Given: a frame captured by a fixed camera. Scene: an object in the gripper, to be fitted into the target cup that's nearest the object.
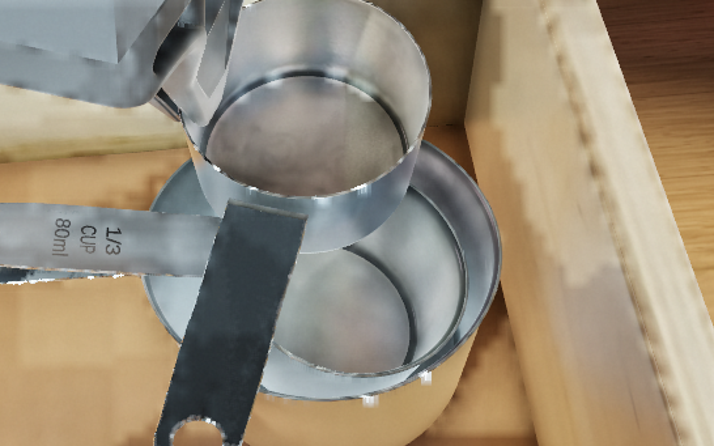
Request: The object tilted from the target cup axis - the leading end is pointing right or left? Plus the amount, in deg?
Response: left, 2.5°
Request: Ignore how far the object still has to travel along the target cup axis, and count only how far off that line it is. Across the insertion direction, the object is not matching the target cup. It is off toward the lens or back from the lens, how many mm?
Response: Back from the lens, 21.5 mm.
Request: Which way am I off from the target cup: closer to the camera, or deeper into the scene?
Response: Deeper into the scene.
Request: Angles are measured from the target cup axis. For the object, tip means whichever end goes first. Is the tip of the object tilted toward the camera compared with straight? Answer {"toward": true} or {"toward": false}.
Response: {"toward": false}
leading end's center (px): (304, 162)
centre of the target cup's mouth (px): (317, 243)
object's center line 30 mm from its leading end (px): (308, 88)
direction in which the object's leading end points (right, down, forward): [0.05, 0.41, 0.91]
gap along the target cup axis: 4.5 mm
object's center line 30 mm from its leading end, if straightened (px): (302, 75)
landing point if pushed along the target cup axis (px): (304, 174)
